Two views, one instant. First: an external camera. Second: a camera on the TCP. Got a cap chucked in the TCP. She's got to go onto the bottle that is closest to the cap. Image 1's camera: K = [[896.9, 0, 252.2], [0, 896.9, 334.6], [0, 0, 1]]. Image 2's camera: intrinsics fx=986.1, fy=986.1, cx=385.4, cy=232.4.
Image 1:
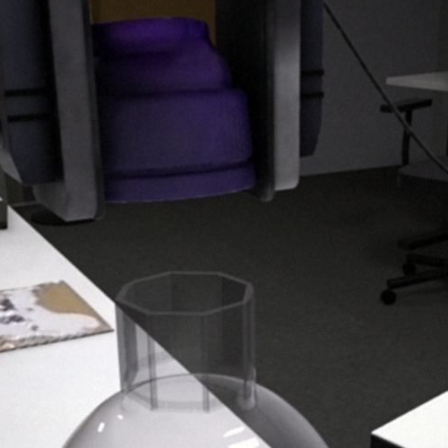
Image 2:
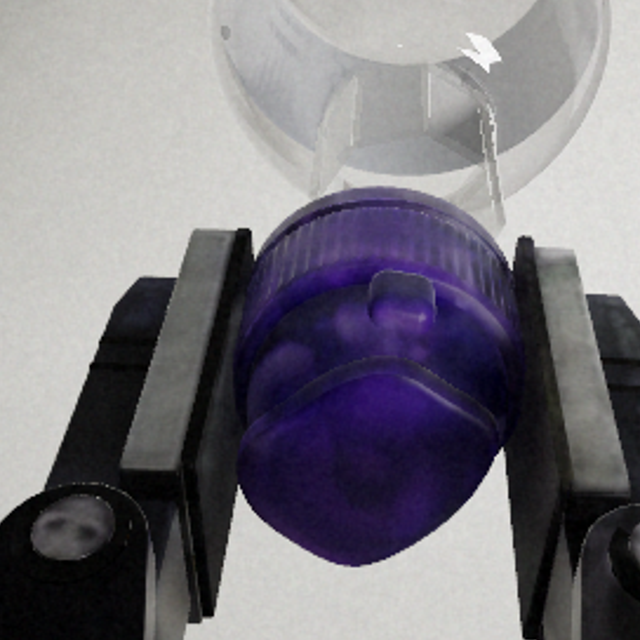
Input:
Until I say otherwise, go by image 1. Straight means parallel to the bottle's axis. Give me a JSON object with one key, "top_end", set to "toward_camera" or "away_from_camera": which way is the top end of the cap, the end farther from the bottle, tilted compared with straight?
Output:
{"top_end": "away_from_camera"}
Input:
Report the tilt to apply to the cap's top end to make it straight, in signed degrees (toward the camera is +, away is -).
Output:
+6.9°
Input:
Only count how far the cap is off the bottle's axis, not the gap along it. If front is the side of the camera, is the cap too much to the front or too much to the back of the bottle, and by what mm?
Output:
Too much to the front, 1.5 mm.
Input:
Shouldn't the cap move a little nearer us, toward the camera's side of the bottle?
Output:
No
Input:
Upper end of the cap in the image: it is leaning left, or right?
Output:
left
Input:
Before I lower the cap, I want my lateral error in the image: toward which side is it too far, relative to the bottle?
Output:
The left.
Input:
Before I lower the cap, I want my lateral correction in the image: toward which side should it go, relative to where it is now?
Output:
The right.
